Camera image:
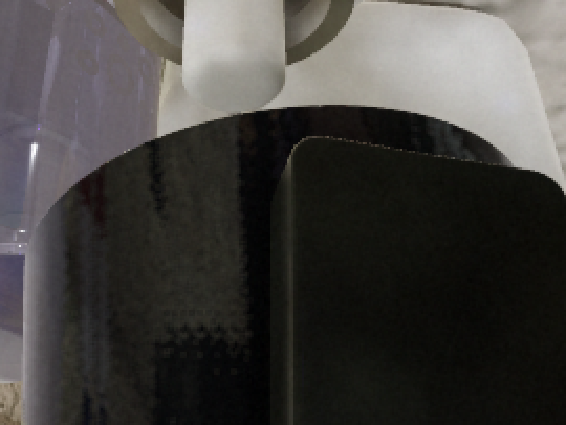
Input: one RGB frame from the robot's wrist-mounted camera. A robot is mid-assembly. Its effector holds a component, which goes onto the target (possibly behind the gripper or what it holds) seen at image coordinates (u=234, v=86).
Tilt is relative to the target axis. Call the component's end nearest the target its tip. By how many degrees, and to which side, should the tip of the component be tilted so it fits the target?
6.6° to the right
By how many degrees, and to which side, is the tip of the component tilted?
6.6° to the left
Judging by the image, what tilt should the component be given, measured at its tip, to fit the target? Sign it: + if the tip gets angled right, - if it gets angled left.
6.6°
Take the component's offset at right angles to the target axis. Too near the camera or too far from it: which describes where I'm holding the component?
Too far from it.
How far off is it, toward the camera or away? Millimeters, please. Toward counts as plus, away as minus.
-4 mm
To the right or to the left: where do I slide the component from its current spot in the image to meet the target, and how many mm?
To the left, 5 mm
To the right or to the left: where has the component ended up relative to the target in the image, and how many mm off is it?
To the right, 5 mm
